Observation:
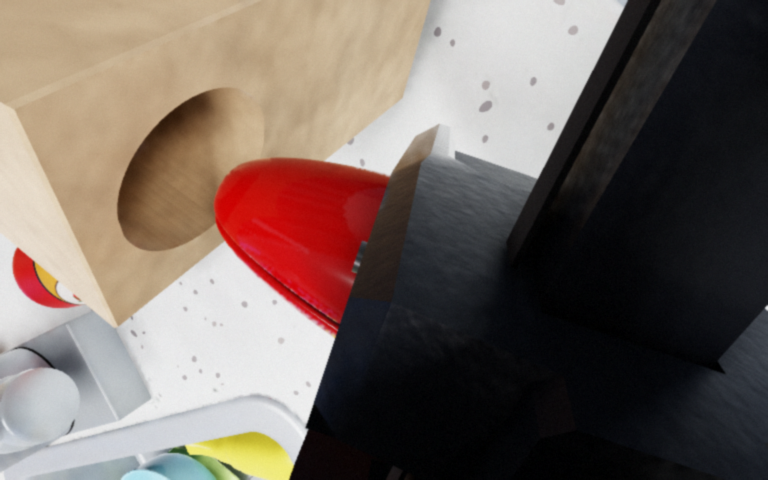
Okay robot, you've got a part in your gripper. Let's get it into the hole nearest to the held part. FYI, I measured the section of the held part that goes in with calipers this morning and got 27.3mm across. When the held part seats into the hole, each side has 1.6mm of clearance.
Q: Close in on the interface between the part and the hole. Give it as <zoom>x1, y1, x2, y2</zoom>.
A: <zoom>20, 0, 460, 440</zoom>
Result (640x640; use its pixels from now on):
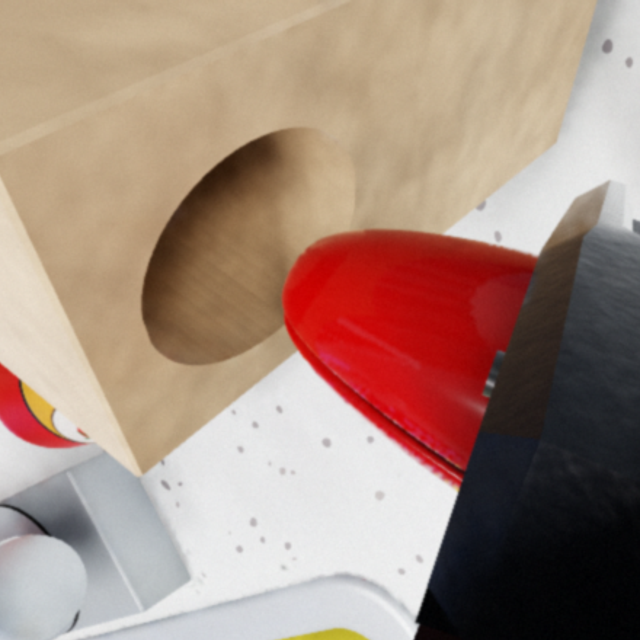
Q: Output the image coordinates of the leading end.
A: [298, 276]
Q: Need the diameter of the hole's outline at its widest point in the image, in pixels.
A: 277 px
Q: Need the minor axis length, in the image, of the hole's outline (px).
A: 160 px
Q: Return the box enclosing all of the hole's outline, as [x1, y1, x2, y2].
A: [141, 127, 355, 365]
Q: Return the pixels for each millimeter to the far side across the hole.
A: 5.1
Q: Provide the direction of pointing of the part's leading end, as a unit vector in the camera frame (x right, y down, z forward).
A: [-0.90, -0.42, 0.10]
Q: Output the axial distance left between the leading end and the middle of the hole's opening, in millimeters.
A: 6 mm
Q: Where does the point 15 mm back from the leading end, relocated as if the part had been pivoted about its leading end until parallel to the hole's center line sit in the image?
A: [403, 350]
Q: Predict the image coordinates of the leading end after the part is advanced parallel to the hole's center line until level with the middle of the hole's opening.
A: [261, 250]
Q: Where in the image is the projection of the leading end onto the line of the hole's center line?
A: [298, 278]
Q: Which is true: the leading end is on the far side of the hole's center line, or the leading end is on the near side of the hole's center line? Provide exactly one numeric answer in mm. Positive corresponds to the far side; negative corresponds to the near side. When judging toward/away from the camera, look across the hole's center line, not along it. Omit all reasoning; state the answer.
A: 0
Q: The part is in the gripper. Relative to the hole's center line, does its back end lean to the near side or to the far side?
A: Far side
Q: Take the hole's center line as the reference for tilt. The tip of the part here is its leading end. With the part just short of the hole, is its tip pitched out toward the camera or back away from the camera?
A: Out toward the camera
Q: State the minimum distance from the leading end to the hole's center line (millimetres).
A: 0 mm
